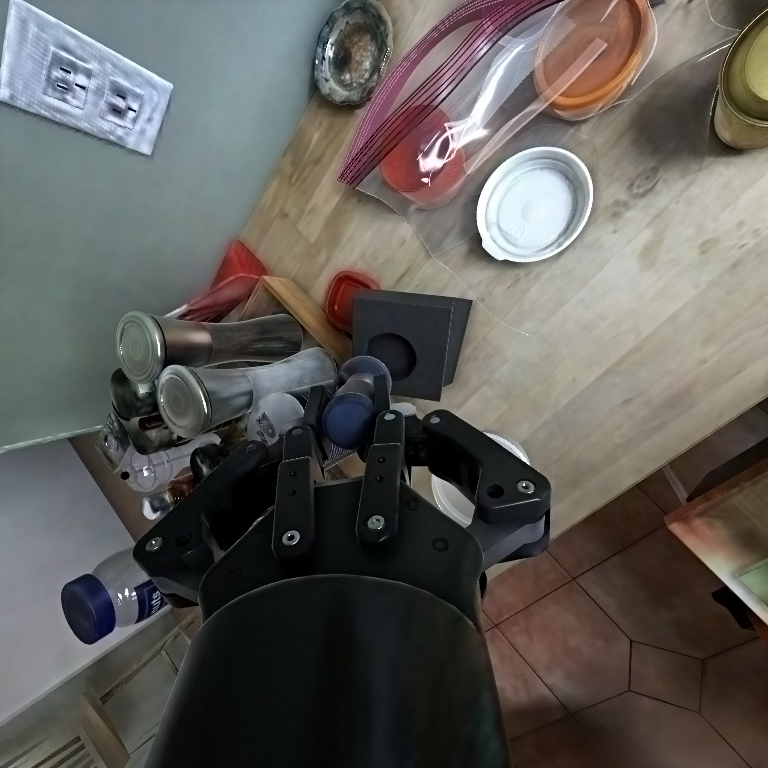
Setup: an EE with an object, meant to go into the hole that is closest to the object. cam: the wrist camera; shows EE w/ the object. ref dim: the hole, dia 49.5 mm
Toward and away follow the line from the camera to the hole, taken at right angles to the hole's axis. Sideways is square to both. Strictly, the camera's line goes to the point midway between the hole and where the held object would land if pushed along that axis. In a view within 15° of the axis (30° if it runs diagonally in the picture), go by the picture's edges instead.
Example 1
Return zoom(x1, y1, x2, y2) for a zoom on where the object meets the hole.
zoom(230, 290, 510, 570)
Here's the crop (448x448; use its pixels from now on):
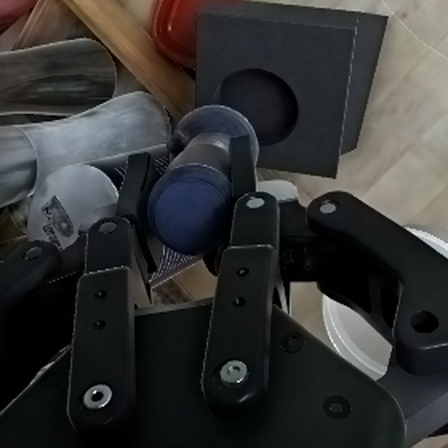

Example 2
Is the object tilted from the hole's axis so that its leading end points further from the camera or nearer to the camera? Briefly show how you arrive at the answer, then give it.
If it were straight, the object would be seen about 34° from end-on
It's seen about 8° from end-on
Its rear end leans 34 - 8 = 26° nearer to the camera, so its leading end points further from the camera
So: further

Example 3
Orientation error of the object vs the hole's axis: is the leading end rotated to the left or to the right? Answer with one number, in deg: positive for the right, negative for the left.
-2

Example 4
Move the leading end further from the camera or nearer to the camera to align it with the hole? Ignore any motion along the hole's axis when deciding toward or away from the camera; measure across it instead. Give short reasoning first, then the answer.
Leading end at (216,145), hole at (255,108)
Gap along the axis ≈ 40.7 mm
Pushed straight in, it lands at (233,110)
Its miss has a component of 11.1 px further from the camera
Scale that way ≈ 1.52 px/mm
Offset = 11.1 / 1.52 = 7.3 mm
So: nearer

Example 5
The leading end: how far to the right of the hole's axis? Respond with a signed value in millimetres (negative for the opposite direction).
-10.8

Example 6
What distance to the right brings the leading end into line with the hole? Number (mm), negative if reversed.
10.8
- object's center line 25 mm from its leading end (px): (213,152)
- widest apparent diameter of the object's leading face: 82 px
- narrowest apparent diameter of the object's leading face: 79 px
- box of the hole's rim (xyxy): [213, 68, 298, 146]
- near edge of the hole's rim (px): (272,73)
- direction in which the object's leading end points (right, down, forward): [0.00, -0.14, 0.99]
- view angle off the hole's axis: 29°
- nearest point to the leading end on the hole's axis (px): (240,143)
